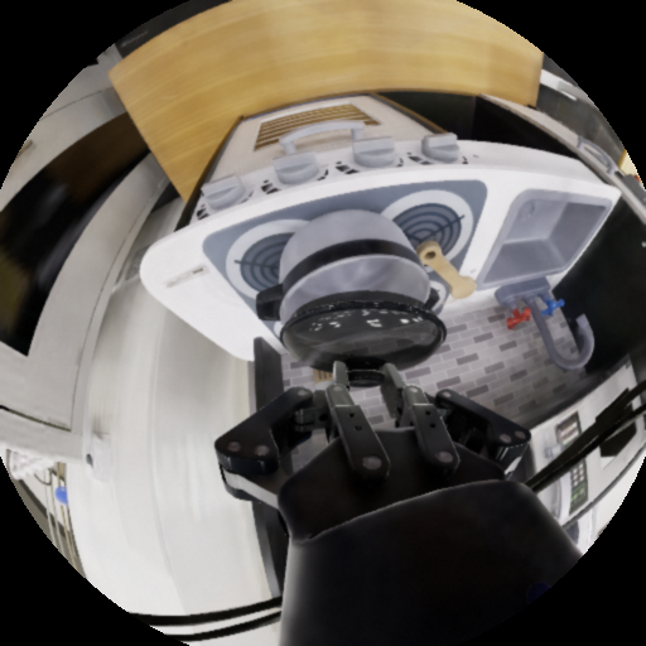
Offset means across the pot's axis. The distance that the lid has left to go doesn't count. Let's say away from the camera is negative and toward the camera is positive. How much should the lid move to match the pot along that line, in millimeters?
-6.7 mm
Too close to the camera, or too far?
Too close.
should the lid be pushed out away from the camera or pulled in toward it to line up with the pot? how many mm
pushed out away from the camera, 6.7 mm
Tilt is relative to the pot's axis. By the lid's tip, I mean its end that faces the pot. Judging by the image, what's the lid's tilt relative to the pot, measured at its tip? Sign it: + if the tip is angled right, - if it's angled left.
11°
